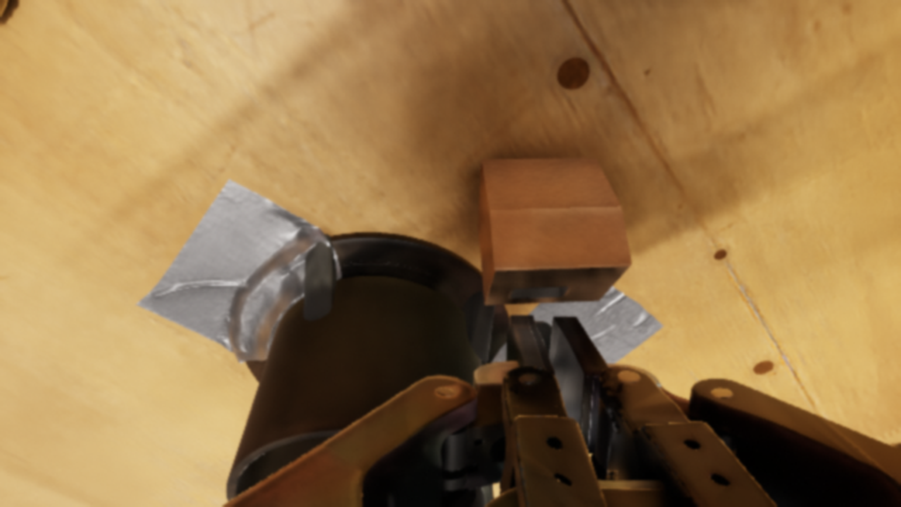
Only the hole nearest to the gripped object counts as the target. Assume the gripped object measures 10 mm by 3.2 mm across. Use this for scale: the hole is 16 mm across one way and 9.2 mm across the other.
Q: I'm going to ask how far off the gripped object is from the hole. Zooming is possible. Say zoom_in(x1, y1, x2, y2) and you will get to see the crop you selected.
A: zoom_in(480, 220, 630, 370)
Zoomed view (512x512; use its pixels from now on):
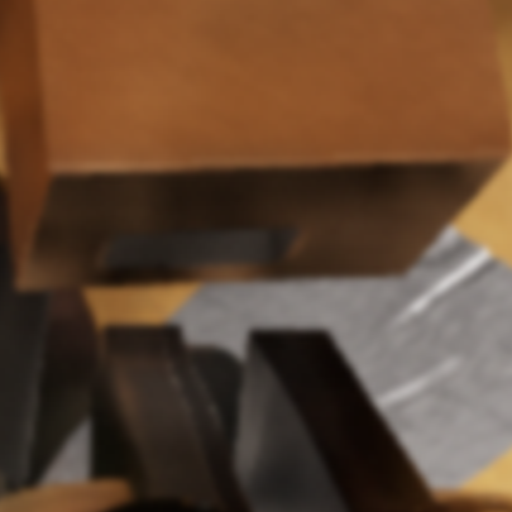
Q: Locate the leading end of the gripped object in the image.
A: (197, 348)
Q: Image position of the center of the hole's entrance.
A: (200, 248)
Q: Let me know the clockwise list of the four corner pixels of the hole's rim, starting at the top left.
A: (116, 234), (304, 227), (281, 261), (102, 268)
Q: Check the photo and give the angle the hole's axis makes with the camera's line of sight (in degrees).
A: 72
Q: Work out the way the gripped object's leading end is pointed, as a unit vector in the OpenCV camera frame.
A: [0.01, -0.93, 0.37]
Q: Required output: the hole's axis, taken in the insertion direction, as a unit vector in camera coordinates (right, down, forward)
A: [-0.05, -0.92, 0.38]
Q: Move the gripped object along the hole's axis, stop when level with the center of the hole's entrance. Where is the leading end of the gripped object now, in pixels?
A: (191, 295)
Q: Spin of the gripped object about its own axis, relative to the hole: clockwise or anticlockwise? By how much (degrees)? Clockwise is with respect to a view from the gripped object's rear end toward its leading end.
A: 12 deg anticlockwise
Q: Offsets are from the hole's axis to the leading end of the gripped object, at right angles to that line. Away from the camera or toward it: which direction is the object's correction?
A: Toward the camera.
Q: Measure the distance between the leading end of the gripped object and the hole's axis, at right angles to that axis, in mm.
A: 14.1
